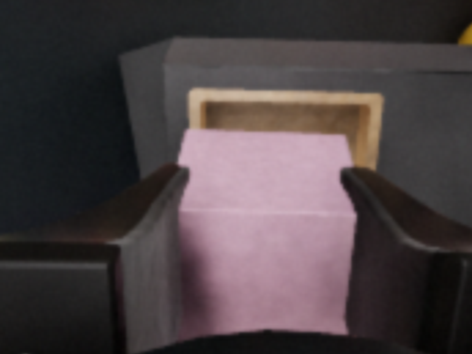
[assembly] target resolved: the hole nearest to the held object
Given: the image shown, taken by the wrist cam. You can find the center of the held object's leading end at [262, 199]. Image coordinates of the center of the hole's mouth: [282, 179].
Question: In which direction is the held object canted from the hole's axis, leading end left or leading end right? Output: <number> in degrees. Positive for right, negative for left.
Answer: 0
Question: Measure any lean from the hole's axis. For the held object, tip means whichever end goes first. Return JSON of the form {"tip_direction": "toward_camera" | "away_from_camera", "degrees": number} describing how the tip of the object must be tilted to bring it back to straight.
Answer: {"tip_direction": "away_from_camera", "degrees": 4}
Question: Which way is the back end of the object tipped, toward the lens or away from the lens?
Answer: Away from the lens
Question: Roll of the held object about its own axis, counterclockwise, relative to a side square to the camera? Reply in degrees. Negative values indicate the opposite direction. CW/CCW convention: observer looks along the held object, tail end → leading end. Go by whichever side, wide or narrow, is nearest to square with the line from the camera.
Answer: -3
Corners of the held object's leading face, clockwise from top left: [183, 127], [346, 132], [332, 263], [186, 259]
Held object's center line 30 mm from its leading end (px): [263, 281]
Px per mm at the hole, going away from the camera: 3.8
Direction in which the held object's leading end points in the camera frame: [-0.01, -0.50, 0.87]
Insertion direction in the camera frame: [-0.01, -0.43, 0.90]
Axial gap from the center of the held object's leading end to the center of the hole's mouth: 0.73 cm
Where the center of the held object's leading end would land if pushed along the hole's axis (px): [262, 185]
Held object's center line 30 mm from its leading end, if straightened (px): [262, 271]
